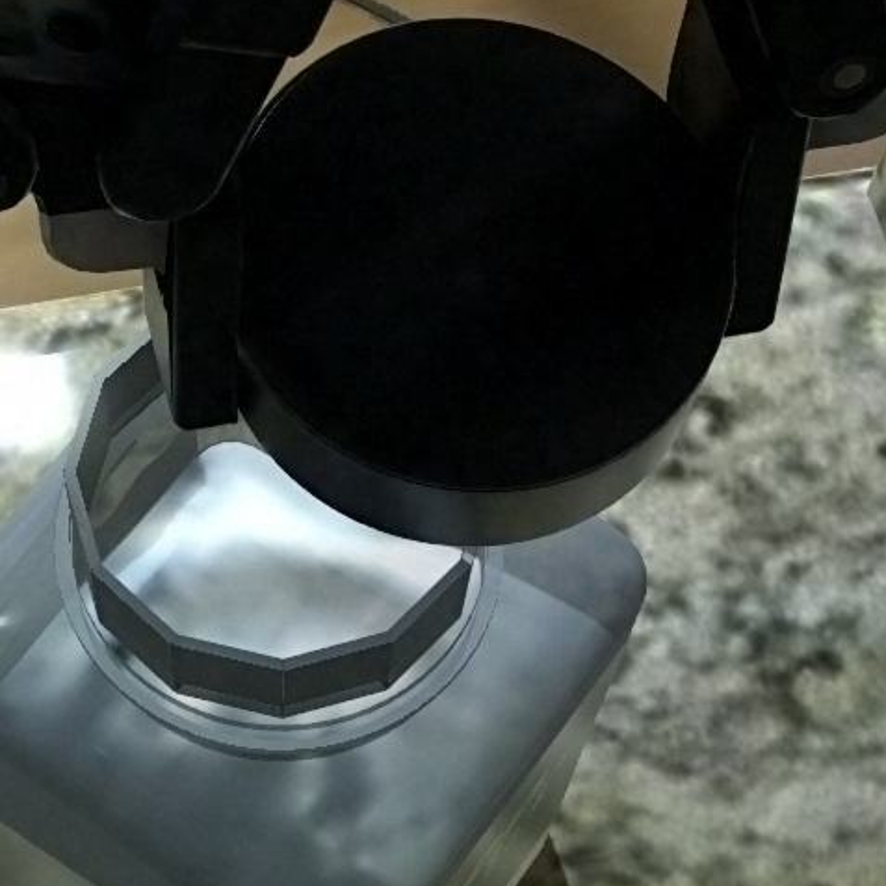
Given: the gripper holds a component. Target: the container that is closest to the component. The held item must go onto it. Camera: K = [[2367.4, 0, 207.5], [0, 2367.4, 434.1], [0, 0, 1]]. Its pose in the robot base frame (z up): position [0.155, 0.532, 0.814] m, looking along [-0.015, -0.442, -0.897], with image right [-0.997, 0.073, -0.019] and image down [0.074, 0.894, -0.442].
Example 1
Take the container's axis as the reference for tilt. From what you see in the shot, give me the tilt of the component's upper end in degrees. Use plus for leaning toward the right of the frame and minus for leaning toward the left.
2°
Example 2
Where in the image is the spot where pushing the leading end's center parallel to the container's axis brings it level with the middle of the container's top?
(451, 366)
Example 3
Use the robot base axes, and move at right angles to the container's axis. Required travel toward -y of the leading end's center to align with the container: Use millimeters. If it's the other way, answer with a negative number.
-11.6
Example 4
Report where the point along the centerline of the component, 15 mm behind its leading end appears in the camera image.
(473, 258)
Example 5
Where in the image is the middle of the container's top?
(279, 468)
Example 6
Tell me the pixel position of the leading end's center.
(459, 316)
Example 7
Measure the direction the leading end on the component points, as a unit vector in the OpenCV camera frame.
[0.00, 0.37, 0.93]
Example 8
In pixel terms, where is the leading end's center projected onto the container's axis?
(280, 421)
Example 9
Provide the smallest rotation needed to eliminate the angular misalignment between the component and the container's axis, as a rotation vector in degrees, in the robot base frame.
[5, 1, 0]
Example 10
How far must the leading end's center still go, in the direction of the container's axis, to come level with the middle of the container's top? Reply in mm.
12.2 mm
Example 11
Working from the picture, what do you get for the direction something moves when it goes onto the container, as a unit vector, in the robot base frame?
[0.00, 0.00, -1.00]
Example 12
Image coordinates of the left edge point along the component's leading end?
(215, 292)
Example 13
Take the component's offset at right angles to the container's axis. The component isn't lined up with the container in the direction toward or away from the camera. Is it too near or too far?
Too far
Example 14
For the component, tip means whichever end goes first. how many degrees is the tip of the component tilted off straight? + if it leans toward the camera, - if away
-4°
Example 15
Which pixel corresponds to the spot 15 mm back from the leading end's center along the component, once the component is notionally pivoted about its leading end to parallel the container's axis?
(469, 248)
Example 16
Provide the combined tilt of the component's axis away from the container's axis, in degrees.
5°
